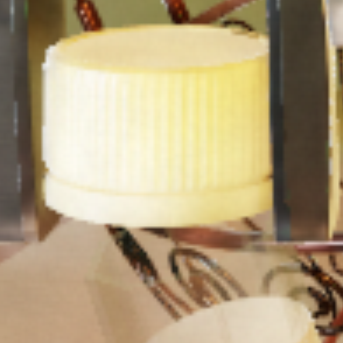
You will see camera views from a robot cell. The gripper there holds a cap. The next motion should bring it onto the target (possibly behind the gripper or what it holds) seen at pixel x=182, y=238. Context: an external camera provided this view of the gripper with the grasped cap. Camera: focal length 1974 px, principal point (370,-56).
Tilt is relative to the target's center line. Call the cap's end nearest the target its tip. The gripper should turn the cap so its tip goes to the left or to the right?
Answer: So the tip goes to the right.
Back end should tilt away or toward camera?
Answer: toward
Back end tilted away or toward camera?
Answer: away
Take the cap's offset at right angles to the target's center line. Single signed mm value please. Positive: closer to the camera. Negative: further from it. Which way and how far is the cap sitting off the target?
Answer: -4
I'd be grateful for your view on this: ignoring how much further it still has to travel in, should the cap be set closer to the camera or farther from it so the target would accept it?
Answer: closer
